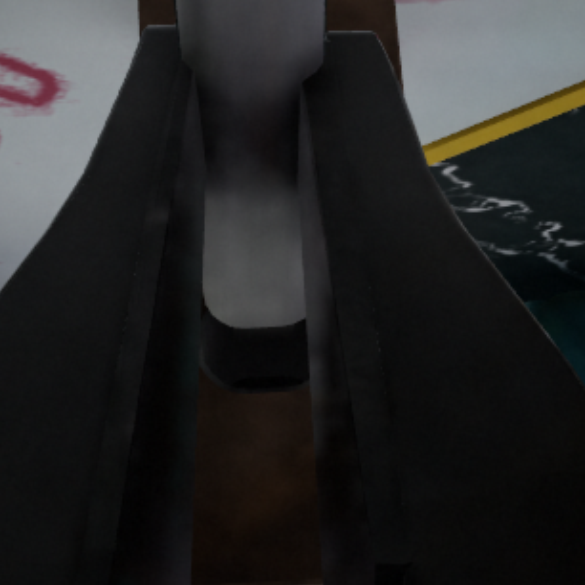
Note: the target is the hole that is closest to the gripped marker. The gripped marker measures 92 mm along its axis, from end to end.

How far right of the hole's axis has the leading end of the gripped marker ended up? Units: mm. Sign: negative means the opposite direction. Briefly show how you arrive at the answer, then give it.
Leading end at (261, 294), hole at (265, 341)
Gap along the axis ≈ 1.2 mm
Pushed straight in, it lands at (261, 297)
Its miss has a component of 2.0 px left
Scale that way ≈ 8.73 px/mm
Offset = 2.0 / 8.73 = 0.2 mm
So: -0.2

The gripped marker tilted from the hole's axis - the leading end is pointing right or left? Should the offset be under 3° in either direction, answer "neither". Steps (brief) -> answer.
Leading end at (261, 294)
30 mm back along its center line: (255, 146)
If it were straight, that would be at (257, 200)
The difference has a component of 0.0 px left
At about 10.1 px/mm, that's 0.0 / 10.1 = 0.0 mm
Its rear end leans asin(0.0 / 30) = 0° that way
So: neither

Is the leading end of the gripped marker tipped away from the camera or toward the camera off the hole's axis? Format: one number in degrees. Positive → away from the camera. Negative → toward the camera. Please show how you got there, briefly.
If it were straight, the gripped marker would be seen about 18° from end-on
It's seen about 29° from end-on
Its rear end leans 29 - 18 = 11° away from the camera, so its leading end points toward the camera
So: -11

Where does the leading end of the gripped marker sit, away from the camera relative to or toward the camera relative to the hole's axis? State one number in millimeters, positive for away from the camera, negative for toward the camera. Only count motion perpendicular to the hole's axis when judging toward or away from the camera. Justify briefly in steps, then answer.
Leading end at (261, 294), hole at (265, 341)
Gap along the axis ≈ 1.2 mm
Pushed straight in, it lands at (261, 297)
Its miss has a component of 44.2 px away from the camera
Scale that way ≈ 8.37 px/mm
Offset = 44.2 / 8.37 = 5.3 mm
So: 5.3
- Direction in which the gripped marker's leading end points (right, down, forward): [0.04, 0.54, 0.84]
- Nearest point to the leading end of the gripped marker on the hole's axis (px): (265, 338)
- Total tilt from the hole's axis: 12°
